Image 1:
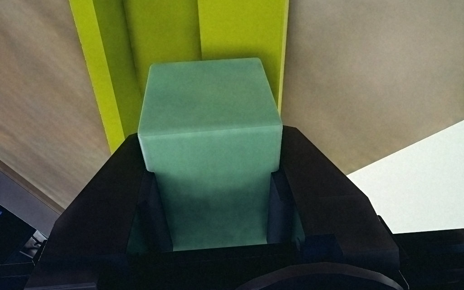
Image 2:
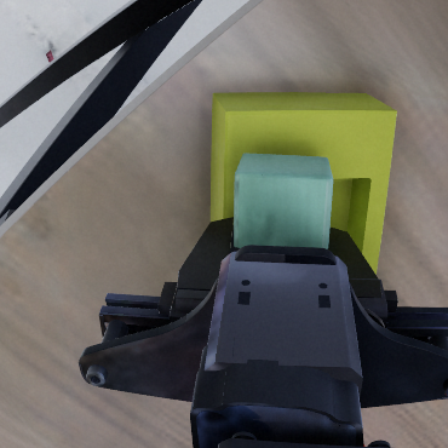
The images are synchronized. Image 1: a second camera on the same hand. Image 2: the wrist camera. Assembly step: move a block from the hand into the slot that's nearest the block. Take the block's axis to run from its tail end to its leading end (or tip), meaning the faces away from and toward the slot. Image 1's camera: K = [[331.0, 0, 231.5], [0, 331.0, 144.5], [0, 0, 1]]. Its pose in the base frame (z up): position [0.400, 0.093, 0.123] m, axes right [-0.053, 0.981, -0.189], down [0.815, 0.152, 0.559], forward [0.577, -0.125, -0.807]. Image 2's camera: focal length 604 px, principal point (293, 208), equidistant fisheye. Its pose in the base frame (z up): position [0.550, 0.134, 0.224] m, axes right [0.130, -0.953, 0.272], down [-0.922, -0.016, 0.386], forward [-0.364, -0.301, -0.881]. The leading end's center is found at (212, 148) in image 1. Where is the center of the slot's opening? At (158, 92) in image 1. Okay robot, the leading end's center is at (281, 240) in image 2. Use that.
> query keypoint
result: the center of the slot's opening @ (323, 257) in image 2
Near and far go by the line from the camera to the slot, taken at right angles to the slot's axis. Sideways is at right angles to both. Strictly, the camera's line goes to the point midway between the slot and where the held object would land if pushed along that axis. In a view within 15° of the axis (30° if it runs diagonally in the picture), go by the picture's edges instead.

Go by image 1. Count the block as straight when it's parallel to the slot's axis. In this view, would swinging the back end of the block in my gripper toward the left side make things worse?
No
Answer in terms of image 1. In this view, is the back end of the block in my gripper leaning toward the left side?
No
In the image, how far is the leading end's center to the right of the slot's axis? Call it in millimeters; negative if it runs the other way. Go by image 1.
24
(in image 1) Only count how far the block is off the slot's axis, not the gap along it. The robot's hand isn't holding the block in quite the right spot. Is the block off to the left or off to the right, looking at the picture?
It's off to the right.
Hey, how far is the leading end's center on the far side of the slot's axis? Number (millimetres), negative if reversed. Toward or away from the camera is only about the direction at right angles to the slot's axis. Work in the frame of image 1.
1
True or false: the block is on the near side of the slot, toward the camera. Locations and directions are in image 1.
False
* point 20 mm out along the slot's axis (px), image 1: (131, 123)
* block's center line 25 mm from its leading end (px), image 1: (216, 211)
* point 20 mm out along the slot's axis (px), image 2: (341, 283)
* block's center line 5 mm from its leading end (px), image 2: (281, 245)
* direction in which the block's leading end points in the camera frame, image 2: [-0.01, -0.29, 0.96]
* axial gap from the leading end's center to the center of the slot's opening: 10 mm
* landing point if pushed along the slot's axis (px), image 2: (274, 228)
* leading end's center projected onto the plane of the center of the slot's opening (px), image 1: (219, 132)
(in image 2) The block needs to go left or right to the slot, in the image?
Right
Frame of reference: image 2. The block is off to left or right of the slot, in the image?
Left
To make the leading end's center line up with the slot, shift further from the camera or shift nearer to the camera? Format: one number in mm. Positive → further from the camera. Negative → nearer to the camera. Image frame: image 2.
22
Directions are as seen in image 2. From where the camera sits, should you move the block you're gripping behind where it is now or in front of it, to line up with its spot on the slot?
Behind
